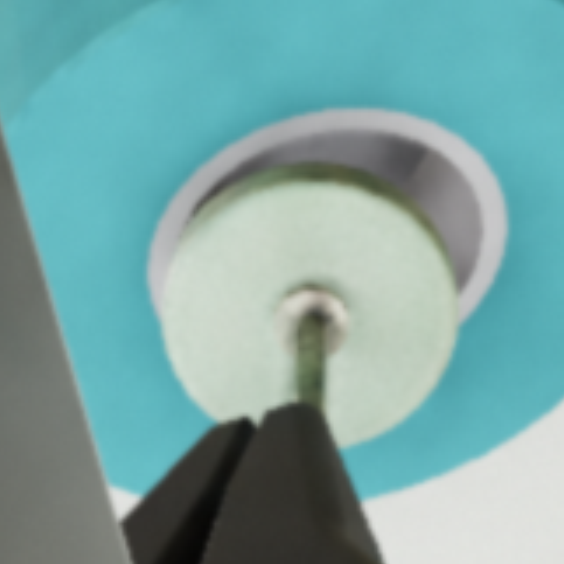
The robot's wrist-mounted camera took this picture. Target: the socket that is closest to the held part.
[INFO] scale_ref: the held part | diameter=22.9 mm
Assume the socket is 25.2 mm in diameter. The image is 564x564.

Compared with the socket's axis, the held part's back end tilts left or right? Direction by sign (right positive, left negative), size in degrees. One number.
-6

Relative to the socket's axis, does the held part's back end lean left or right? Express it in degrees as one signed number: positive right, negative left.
-6

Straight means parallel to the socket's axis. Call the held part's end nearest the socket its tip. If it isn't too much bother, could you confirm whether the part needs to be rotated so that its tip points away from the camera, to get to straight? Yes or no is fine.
No

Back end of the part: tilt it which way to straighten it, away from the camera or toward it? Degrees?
Away from the camera, 21°
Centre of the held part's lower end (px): x=311, y=295
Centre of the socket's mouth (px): x=330, y=253
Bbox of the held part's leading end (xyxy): [165, 159, 455, 427]
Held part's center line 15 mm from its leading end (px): x=310, y=375
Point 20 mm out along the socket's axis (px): x=379, y=427
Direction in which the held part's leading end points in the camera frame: [-0.11, -0.25, 0.96]
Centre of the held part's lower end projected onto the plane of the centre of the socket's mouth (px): x=301, y=257
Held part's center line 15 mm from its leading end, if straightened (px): x=346, y=428
